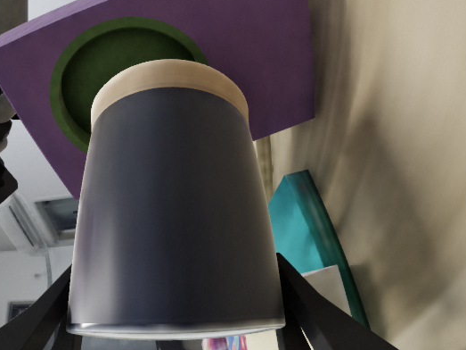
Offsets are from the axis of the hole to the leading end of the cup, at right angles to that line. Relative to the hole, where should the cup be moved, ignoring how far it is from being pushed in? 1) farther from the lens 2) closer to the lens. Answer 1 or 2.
2
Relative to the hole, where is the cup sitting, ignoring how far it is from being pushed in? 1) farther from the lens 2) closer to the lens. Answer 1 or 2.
1
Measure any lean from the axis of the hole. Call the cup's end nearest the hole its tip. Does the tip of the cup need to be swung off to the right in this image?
No.
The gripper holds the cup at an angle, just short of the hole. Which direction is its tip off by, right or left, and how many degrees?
Right, 10 degrees
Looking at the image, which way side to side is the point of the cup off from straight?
Right
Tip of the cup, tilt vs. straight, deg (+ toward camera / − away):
14°
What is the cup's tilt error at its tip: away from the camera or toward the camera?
The tip is off by 14° toward the camera.
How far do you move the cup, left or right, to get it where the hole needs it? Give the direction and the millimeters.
17 mm left
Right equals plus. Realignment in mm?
-17 mm
